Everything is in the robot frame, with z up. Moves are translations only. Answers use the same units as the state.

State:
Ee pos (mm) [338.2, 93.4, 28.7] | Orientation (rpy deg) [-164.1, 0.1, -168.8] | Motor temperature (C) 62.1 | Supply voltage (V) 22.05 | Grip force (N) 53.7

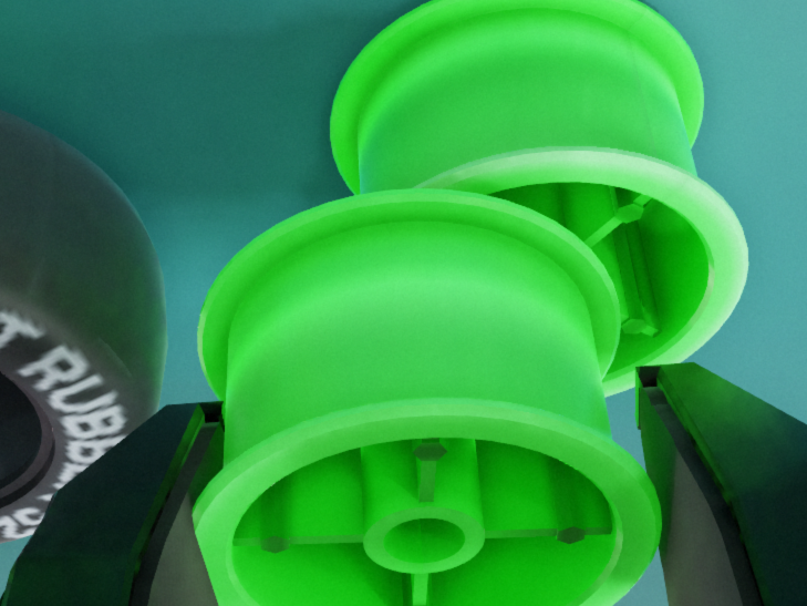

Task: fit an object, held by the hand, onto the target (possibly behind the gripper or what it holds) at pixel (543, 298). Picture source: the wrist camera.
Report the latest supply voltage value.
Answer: 22.05 V
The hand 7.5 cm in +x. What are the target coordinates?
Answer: [413.2, 93.4, 28.7]
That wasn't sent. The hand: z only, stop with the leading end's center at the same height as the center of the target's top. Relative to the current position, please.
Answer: [0.0, 0.0, -2.9]
